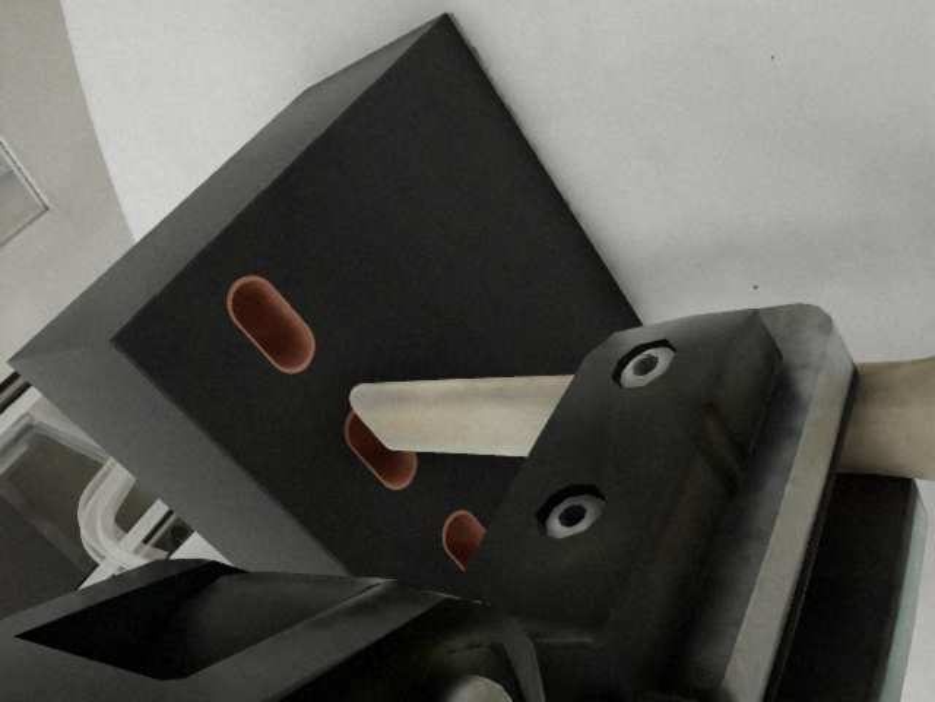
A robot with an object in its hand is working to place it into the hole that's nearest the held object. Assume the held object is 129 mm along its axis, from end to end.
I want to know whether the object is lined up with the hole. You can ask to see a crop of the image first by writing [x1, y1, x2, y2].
[240, 270, 580, 610]
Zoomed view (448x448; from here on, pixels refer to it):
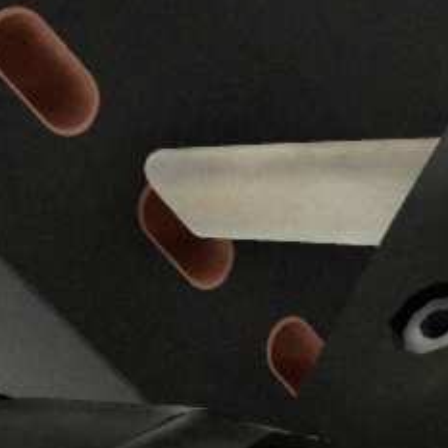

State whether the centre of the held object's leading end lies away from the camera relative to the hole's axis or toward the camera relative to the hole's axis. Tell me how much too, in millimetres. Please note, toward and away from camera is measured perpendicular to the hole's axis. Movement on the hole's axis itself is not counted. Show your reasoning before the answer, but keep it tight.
Leading end at (178, 193), hole at (187, 232)
Gap along the axis ≈ 5.0 mm
Pushed straight in, it lands at (153, 193)
Its miss has a component of 34.4 px toward the camera
Scale that way ≈ 6.61 px/mm
Offset = 34.4 / 6.61 = 5.2 mm
Answer: Toward, 5.2 mm

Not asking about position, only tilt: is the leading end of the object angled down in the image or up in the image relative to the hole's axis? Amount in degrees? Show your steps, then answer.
Leading end at (178, 193)
30 mm back along its center line: (359, 196)
If it were straight, that would be at (359, 190)
The difference has a component of 5.3 px down in the image
At about 10.21 px/mm, that's 5.3 / 10.21 = 0.5 mm
Its back end leans asin(0.5 / 30) = 1° that way, so its leading end points up in the image
Answer: Up, 1 degree
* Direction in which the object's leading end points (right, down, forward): [-0.67, 0.05, 0.74]
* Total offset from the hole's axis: 7.0 mm
